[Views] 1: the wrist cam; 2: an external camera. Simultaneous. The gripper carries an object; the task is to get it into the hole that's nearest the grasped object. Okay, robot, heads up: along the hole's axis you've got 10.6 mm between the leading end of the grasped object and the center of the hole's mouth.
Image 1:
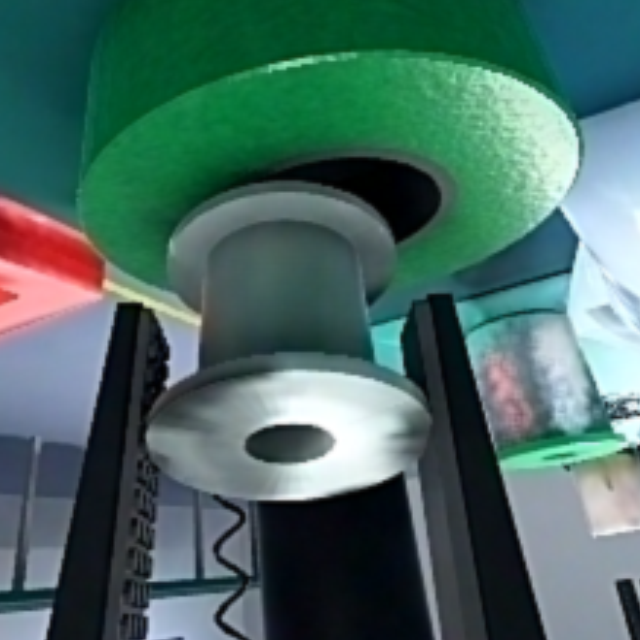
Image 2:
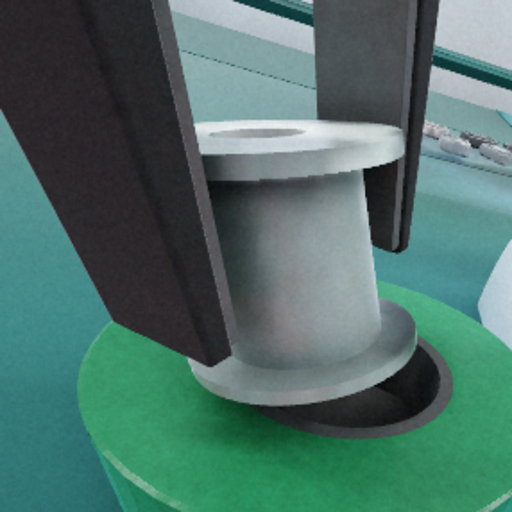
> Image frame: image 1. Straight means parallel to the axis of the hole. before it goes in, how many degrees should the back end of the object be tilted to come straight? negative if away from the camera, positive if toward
-14°

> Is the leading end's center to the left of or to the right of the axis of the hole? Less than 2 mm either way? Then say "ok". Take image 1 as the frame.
Left

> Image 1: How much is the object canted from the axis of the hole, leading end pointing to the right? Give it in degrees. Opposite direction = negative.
+2

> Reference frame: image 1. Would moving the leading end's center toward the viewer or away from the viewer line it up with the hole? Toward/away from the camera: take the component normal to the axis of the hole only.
Away

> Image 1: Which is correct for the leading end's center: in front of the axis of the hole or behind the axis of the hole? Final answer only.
In front
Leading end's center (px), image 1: [281, 259]
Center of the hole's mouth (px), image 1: [332, 216]
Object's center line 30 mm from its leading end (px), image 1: [287, 391]
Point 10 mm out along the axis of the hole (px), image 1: [338, 256]
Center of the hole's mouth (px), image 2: [347, 363]
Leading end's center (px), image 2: [309, 344]
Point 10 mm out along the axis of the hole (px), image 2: [350, 330]
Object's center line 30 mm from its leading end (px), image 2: [273, 196]
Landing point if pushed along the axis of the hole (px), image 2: [309, 381]
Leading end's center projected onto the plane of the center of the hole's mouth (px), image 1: [277, 216]

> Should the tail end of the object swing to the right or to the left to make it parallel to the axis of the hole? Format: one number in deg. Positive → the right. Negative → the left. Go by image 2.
+13

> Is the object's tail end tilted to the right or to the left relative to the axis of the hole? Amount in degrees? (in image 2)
Left, 13°
